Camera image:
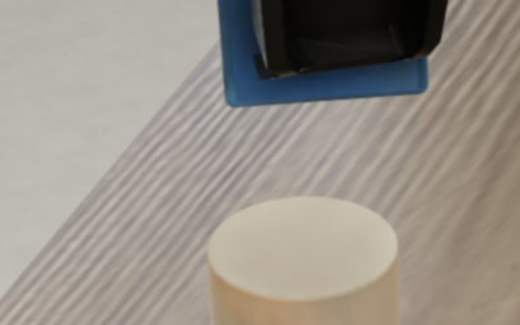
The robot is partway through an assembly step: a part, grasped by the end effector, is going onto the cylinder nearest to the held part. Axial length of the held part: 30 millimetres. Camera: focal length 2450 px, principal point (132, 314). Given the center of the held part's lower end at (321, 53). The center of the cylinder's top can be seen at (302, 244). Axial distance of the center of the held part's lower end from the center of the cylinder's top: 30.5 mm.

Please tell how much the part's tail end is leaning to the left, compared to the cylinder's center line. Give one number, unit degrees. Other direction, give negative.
+1
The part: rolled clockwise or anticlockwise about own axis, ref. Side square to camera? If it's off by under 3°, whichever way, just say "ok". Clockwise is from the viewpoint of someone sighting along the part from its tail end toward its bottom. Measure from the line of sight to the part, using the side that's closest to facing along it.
ok
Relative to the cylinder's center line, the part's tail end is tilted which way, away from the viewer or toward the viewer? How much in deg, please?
Toward, 1°
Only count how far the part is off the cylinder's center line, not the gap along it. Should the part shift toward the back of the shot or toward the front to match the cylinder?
Toward the front
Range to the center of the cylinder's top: 36.8 cm
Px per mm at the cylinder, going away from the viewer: 3.6
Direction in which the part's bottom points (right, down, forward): [0.09, 0.82, 0.56]
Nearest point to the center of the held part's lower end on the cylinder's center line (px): (294, 64)
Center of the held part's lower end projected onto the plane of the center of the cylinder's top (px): (328, 233)
